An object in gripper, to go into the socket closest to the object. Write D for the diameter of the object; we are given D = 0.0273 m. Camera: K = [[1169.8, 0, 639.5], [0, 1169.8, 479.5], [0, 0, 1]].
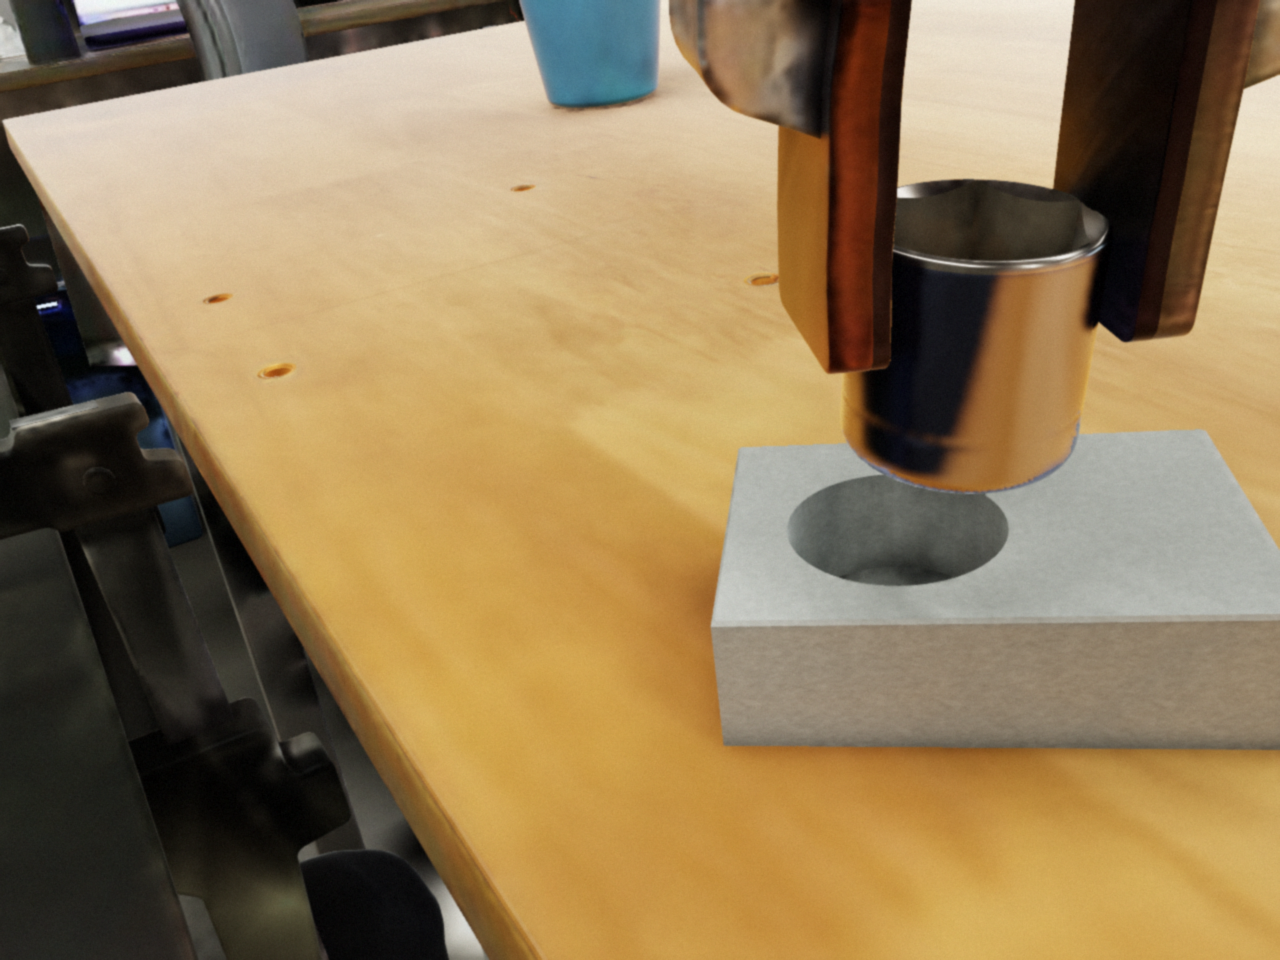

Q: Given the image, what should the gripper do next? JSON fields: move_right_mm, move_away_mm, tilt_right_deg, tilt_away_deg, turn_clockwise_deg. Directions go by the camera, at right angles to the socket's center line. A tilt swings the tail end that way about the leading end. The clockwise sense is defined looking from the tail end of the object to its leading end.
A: {"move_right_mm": -7.4, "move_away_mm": 13.9, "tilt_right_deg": -5, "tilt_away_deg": 3, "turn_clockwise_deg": 0}

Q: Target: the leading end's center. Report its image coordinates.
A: (954, 440)

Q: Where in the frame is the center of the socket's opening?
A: (895, 525)

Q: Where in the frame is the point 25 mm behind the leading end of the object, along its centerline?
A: (976, 241)

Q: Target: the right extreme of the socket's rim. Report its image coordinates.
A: (1008, 526)

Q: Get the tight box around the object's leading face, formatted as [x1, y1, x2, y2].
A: [841, 388, 1072, 501]

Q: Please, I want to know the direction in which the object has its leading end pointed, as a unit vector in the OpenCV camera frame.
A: [0.05, 0.85, 0.53]

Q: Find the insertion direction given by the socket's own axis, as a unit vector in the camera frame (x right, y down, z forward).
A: [0.12, 0.88, 0.47]

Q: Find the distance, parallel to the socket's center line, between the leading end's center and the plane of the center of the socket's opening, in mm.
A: 20.2 mm
